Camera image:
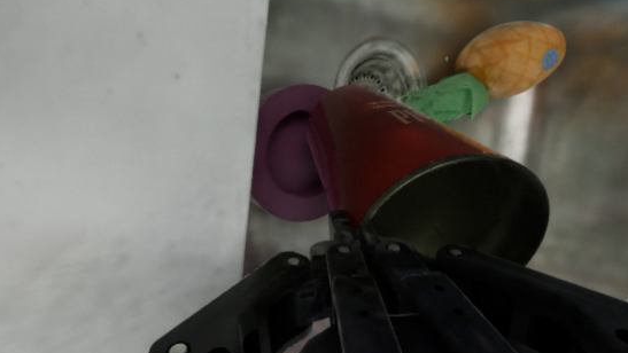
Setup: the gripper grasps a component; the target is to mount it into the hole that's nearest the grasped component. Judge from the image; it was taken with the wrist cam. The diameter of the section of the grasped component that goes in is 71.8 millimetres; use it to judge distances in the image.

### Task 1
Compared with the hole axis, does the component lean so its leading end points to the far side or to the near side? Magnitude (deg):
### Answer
far side, 14°
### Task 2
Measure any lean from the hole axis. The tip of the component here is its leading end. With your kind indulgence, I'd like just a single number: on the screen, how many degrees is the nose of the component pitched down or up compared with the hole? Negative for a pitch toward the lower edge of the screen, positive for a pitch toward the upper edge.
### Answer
+22°
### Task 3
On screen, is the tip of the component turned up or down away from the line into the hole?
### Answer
up
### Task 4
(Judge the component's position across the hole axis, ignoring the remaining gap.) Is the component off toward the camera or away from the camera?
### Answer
away from the camera
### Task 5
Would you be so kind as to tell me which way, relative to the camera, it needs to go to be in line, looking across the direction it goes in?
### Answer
Toward the camera
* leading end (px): (349, 126)
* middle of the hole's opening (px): (307, 154)
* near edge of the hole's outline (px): (265, 151)
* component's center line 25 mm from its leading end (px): (359, 139)
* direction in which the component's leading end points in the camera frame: [-0.12, -0.45, 0.88]
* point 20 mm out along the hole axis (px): (319, 156)
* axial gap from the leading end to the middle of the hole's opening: 21.5 mm
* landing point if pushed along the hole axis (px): (334, 126)
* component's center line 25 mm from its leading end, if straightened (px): (369, 126)
